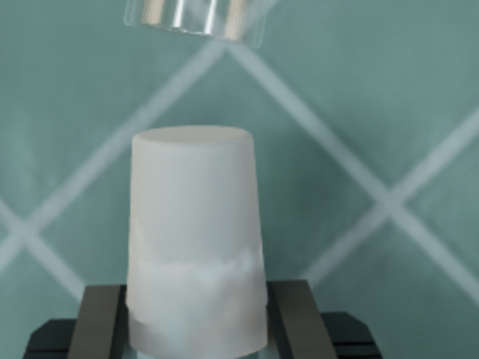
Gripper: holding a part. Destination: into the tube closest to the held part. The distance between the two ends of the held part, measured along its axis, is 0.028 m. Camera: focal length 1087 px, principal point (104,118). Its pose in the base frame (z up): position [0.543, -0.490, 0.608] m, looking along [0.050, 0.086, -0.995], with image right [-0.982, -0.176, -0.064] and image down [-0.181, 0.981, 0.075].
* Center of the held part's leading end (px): (192,133)
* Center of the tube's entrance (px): (191,35)
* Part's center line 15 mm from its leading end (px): (195,244)
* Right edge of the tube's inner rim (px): (254,46)
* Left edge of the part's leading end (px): (131,134)
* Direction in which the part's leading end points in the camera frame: [-0.04, -0.99, -0.13]
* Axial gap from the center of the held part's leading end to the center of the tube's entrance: 12.7 mm
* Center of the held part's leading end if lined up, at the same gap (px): (175,122)
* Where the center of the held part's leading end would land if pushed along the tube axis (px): (209,38)
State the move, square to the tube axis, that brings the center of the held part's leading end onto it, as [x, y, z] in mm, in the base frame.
[2.3, 0.0, -12.5]
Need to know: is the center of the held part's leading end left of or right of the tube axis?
Right
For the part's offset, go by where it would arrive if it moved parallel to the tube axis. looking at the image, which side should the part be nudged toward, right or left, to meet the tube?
left
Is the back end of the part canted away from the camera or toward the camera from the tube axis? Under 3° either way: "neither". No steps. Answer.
Away
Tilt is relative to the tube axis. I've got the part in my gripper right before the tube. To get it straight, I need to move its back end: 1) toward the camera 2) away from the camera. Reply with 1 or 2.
1
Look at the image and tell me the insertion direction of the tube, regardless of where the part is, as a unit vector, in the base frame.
[0.00, -1.00, 0.00]
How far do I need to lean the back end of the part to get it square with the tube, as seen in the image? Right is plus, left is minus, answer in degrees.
-12°
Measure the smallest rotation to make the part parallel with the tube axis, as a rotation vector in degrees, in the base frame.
[3, 0, -12]
